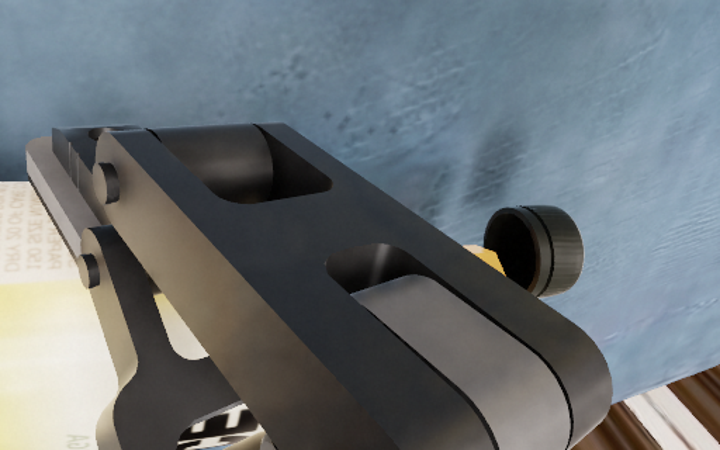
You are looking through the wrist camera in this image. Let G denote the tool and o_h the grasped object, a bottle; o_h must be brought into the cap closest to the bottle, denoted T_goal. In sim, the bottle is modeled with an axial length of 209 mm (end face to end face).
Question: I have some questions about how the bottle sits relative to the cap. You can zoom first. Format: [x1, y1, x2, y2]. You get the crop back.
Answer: [400, 140, 610, 350]
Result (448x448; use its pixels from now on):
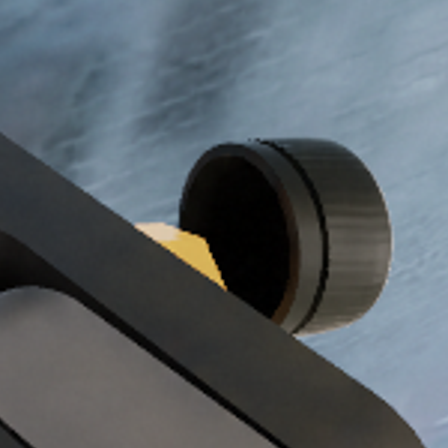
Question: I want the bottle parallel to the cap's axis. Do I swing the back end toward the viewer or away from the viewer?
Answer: Away
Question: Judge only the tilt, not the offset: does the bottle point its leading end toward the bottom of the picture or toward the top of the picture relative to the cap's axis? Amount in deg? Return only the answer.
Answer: 2° down
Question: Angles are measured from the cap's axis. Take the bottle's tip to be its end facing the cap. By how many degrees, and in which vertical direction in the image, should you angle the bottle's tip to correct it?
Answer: 2° up
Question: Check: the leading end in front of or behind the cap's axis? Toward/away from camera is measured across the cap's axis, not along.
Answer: Behind
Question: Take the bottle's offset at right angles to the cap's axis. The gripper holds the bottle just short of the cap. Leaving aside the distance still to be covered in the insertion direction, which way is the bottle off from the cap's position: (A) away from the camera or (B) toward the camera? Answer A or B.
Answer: A
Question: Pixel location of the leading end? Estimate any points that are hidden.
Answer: x=173, y=305
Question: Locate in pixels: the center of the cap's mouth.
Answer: x=233, y=242
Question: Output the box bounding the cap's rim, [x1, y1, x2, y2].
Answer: [182, 155, 290, 330]
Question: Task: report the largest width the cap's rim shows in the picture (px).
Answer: 175
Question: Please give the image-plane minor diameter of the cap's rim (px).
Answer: 104
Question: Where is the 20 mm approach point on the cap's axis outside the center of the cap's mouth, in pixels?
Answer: x=113, y=256
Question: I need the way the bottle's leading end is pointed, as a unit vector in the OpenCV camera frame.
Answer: [0.89, -0.02, 0.46]
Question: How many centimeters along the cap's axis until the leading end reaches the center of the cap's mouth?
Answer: 0.7 cm
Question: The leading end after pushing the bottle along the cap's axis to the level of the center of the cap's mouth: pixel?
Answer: x=216, y=299
